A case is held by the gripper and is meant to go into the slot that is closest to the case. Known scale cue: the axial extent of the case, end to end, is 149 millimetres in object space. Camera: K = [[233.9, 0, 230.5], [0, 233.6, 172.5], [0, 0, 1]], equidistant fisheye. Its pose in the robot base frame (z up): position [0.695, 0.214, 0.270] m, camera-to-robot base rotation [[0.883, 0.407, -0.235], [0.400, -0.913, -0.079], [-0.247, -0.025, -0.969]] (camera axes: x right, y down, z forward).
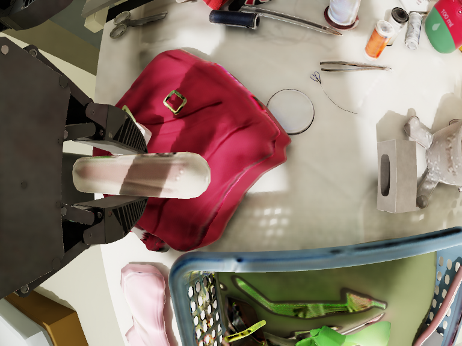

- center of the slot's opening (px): [385, 175]
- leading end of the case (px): [209, 175]
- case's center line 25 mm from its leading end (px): [177, 175]
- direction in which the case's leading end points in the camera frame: [0.97, 0.00, -0.25]
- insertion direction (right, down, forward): [1.00, 0.00, 0.09]
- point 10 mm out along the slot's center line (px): [377, 175]
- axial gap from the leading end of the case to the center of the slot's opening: 150.1 mm
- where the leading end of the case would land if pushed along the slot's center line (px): [383, 174]
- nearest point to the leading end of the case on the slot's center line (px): [209, 176]

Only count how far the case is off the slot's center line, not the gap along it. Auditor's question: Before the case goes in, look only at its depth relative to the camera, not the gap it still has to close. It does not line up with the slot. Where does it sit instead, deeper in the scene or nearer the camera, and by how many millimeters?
Deeper in the scene, 2.2 mm

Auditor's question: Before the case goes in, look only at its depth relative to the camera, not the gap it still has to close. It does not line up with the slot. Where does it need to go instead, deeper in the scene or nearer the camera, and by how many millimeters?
Nearer the camera, 2.2 mm

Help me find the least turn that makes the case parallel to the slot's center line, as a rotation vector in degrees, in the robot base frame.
[-8, 18, 1]

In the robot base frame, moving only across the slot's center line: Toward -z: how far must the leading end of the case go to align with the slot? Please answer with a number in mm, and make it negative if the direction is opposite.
-2.1

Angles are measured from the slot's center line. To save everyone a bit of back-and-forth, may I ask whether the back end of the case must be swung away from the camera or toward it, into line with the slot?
Toward

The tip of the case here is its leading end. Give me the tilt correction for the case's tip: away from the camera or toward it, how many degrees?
Away from the camera, 20°

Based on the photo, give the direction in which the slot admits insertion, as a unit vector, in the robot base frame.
[0.86, 0.39, -0.34]
